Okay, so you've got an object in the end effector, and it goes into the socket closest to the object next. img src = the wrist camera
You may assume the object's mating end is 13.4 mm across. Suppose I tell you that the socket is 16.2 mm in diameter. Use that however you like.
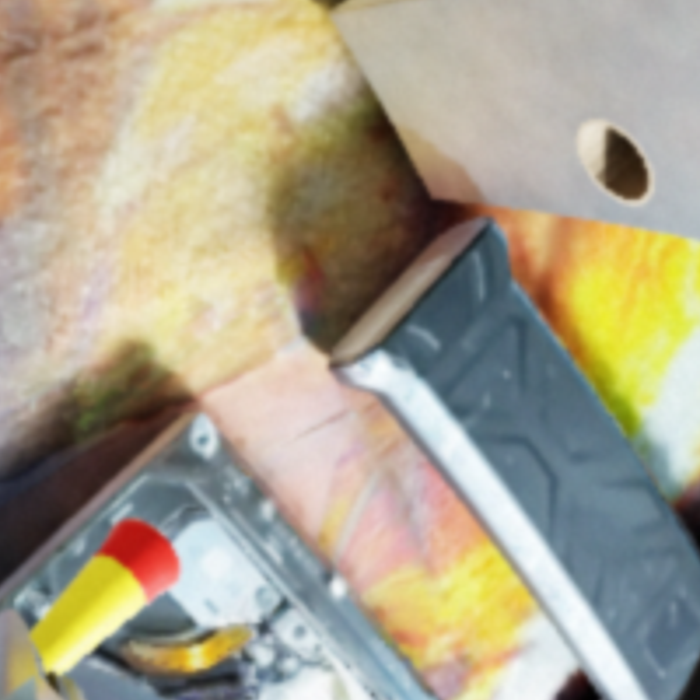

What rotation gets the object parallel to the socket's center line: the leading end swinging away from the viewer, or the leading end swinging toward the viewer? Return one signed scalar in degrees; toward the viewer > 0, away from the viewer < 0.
26

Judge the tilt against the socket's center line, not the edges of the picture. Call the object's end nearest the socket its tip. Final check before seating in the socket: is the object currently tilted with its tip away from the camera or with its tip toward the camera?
It is tilted with its tip 26° away from the camera.
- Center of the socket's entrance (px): (614, 162)
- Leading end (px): (153, 546)
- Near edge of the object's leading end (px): (168, 531)
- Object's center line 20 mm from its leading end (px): (71, 628)
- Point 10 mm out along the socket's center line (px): (585, 187)
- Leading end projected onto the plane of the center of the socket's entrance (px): (616, 164)
